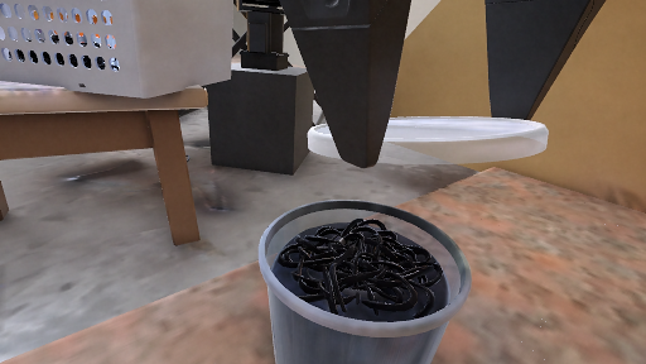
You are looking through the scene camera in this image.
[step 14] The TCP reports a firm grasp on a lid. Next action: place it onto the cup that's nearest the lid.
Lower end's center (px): (416, 141)
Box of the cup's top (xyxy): [258, 198, 471, 328]
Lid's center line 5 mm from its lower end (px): (416, 128)
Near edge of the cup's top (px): (342, 323)
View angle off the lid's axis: 82°
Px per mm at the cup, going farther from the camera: 1.5
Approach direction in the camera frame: [-0.07, 0.91, 0.40]
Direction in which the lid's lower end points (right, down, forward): [0.04, 0.97, 0.26]
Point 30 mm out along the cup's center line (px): (372, 172)
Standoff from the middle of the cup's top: 38.1 mm
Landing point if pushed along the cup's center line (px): (399, 228)
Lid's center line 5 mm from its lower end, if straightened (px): (418, 128)
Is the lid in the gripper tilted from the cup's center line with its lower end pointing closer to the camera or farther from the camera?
Closer
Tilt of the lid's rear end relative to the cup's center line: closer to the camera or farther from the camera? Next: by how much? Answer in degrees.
Farther, 7°
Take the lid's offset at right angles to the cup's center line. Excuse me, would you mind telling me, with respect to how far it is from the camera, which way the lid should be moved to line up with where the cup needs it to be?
Nearer the camera
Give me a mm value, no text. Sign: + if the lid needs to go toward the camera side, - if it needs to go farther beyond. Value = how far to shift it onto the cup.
18.1
